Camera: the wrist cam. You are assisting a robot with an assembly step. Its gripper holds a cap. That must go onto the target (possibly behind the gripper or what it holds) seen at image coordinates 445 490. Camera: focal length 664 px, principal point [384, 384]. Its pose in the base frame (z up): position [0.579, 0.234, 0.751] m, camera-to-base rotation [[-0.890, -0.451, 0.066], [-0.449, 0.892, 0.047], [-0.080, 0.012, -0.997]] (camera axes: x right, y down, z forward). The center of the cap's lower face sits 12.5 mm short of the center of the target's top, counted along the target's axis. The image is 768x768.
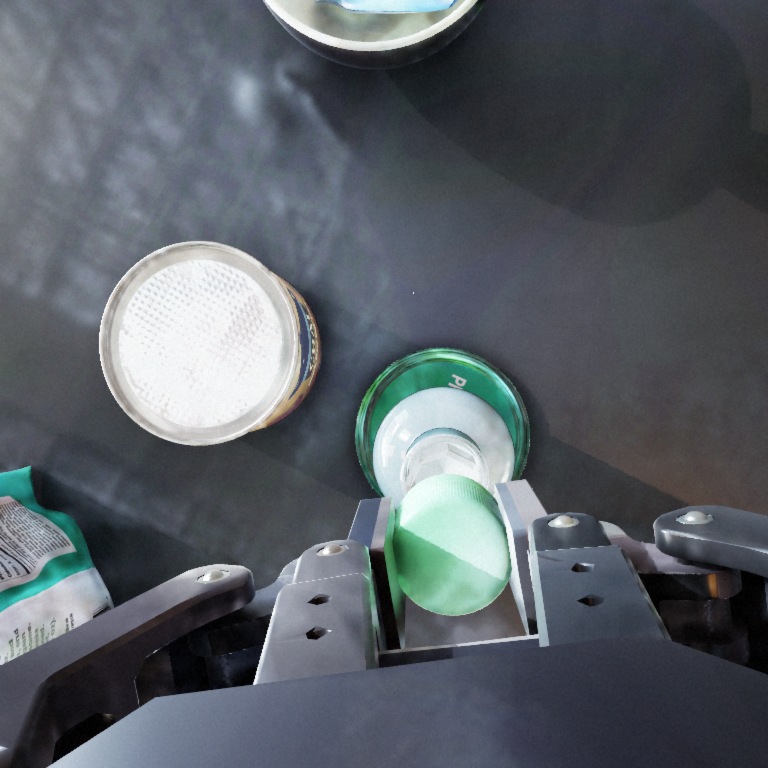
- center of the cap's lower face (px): [448, 525]
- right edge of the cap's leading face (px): [502, 526]
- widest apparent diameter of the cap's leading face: 106 px
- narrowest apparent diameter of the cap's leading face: 103 px
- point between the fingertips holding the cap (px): [449, 531]
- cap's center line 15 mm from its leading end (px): [450, 546]
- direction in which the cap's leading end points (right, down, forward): [0.07, -0.08, 0.99]
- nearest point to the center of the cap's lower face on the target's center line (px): [445, 499]
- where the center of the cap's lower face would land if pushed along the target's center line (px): [448, 514]
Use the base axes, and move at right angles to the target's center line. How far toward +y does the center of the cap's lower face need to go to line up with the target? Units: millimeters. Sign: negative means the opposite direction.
-5.1
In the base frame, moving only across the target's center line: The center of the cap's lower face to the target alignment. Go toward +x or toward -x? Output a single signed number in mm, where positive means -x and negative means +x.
-3.3
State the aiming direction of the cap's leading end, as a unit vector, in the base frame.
[0.04, -0.05, -1.00]
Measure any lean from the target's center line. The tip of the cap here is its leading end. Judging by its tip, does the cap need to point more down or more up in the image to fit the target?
down
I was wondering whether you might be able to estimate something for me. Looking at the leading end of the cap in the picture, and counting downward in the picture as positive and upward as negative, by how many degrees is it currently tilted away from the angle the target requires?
-4°
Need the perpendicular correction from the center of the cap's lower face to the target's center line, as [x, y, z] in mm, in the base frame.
[3.3, -5.1, 0.0]
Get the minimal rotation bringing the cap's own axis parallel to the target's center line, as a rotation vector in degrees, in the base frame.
[3, 2, 0]
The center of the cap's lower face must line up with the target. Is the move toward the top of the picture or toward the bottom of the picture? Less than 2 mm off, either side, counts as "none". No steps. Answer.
up
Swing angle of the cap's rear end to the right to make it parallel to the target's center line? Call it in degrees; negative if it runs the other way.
-1
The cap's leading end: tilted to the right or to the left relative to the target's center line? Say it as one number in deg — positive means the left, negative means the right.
1
